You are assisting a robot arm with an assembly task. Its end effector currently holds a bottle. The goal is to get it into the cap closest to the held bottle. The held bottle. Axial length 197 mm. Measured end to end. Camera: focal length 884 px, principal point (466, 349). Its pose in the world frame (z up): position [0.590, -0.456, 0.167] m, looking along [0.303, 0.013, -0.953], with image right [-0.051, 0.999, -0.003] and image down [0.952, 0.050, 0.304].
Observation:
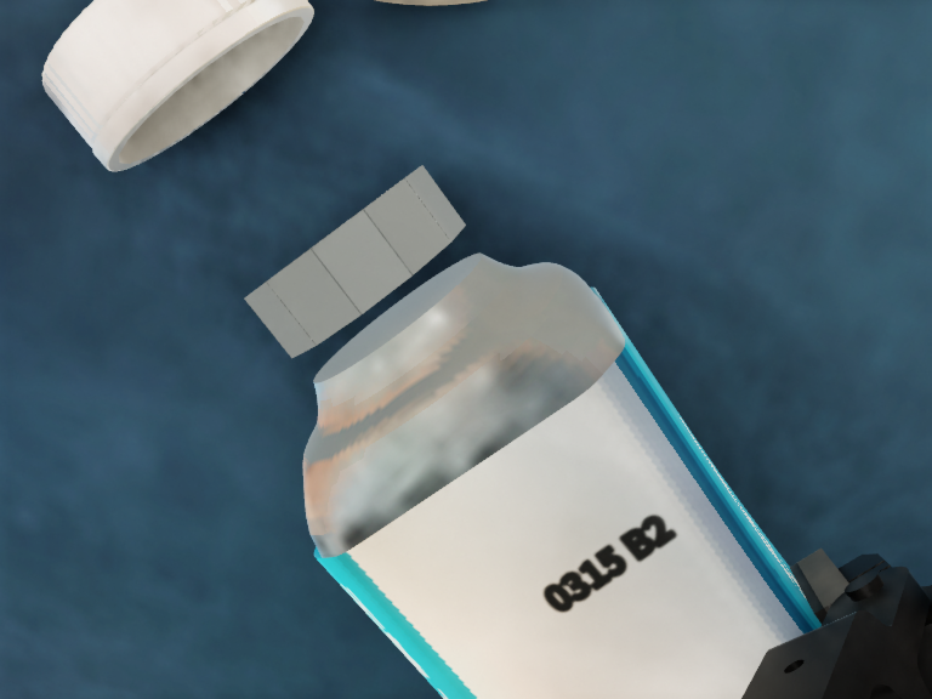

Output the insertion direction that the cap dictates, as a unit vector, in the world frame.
[-0.76, -0.65, -0.02]
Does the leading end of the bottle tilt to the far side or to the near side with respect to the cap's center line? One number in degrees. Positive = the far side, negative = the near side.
1
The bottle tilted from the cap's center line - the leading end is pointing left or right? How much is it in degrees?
1° right
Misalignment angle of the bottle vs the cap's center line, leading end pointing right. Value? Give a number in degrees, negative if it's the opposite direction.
1
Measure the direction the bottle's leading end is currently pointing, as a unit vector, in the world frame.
[-0.77, -0.63, -0.05]
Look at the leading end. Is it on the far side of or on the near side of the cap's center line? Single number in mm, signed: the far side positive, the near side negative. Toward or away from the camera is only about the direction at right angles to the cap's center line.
-6.5
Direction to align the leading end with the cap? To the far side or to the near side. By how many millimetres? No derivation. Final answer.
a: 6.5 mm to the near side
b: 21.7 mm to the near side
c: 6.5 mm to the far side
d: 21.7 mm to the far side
c
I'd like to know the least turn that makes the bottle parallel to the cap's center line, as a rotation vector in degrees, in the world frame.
[-1, 1, 1]
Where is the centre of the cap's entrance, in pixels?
(213, 91)
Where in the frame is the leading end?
(332, 230)
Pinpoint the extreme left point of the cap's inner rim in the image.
(121, 164)
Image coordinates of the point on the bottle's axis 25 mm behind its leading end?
(431, 359)
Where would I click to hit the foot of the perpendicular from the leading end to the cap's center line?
(328, 232)
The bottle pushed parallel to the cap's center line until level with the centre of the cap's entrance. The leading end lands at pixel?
(211, 82)
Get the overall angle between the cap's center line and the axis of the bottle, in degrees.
2
